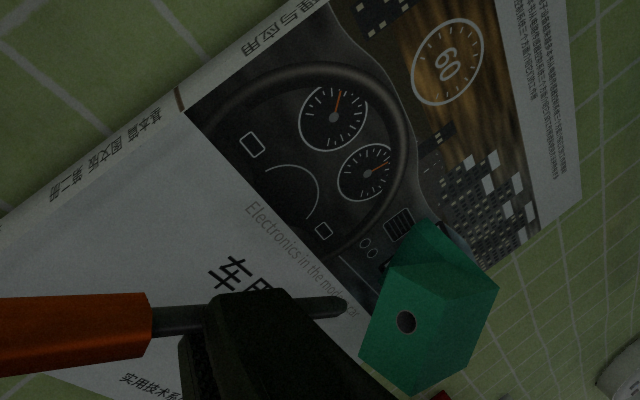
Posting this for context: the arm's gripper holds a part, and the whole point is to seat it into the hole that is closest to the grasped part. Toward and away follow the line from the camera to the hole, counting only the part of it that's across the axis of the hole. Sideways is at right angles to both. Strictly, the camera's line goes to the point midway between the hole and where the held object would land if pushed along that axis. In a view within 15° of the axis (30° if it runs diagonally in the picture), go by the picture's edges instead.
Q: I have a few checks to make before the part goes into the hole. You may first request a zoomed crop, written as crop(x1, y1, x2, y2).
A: crop(290, 210, 470, 390)
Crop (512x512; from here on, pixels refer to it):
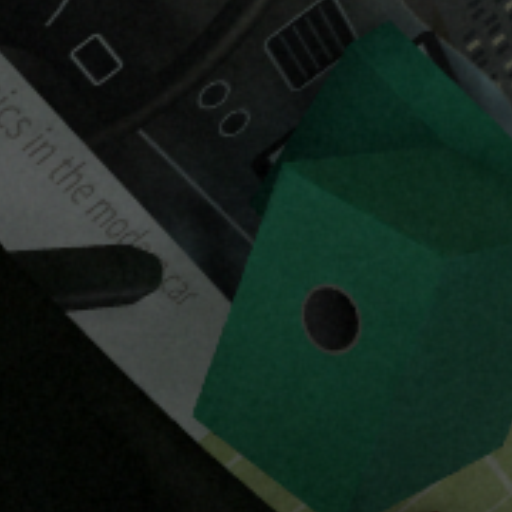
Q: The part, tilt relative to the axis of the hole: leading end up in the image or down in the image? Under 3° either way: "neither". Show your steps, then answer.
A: Leading end at (148, 272)
10 mm back along its center line: (80, 278)
If it were straight, that would be at (83, 284)
The difference has a component of 7.3 px up in the image
At about 10.65 px/mm, that's 7.3 / 10.65 = 0.7 mm
Its tail end leans asin(0.7 / 10) = 4° that way, so its leading end points down in the image
=> Down
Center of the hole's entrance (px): (330, 319)
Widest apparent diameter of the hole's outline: 65 px
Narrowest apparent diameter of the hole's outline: 52 px
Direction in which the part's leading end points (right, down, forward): [0.70, 0.11, 0.71]
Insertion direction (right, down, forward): [0.66, 0.05, 0.75]
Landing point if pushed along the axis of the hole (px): (300, 242)
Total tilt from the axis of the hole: 4°
